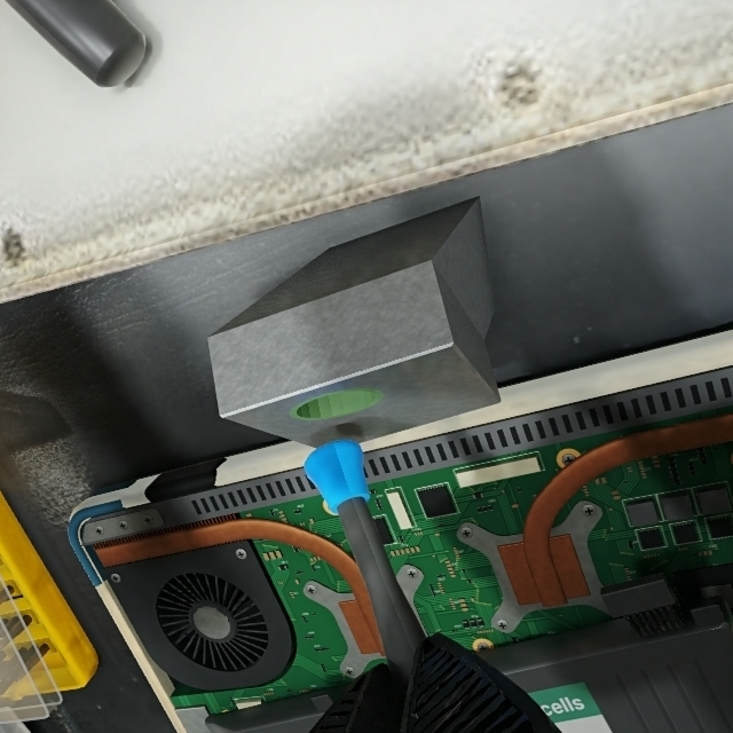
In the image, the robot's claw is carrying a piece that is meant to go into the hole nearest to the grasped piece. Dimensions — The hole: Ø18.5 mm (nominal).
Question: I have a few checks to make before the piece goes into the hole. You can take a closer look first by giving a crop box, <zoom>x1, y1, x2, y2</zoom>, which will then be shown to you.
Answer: <zoom>110, 323, 520, 733</zoom>
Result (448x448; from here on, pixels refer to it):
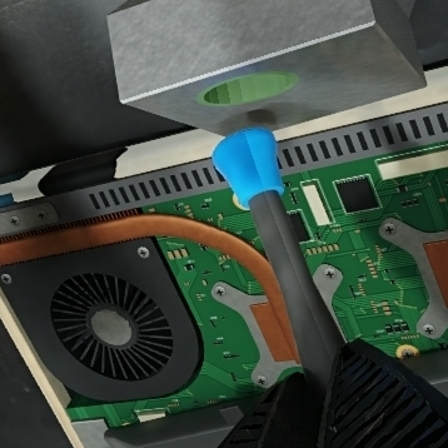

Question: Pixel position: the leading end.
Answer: (241, 142)

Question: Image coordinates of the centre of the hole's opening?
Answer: (247, 89)

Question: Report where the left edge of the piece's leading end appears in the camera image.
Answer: (210, 154)

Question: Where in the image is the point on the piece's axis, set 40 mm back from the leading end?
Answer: (310, 319)

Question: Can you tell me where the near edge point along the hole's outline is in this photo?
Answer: (245, 77)

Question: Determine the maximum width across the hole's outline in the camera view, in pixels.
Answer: 89 px

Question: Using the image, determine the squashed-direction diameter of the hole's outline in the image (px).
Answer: 23 px

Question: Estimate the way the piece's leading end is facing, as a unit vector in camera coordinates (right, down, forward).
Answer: [-0.36, -0.80, 0.49]

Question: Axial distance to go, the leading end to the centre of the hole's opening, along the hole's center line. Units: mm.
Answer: 8 mm

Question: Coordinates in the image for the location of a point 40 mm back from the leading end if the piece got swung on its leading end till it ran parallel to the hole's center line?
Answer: (280, 332)

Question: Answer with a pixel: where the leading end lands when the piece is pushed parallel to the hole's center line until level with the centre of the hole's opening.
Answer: (234, 106)

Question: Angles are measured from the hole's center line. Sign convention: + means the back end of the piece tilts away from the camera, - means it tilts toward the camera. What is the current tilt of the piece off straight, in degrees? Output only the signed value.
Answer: -13

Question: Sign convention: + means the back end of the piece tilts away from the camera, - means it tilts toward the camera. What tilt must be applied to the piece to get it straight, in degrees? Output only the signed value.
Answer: +13

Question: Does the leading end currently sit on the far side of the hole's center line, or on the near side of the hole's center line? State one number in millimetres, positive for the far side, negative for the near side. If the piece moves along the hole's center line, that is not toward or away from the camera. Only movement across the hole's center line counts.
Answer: 11

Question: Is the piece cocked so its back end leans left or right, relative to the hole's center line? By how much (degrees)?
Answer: right, 9°

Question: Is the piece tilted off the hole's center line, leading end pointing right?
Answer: no

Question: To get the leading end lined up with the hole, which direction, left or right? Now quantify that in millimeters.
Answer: right, 4 mm

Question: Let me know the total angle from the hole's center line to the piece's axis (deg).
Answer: 15°
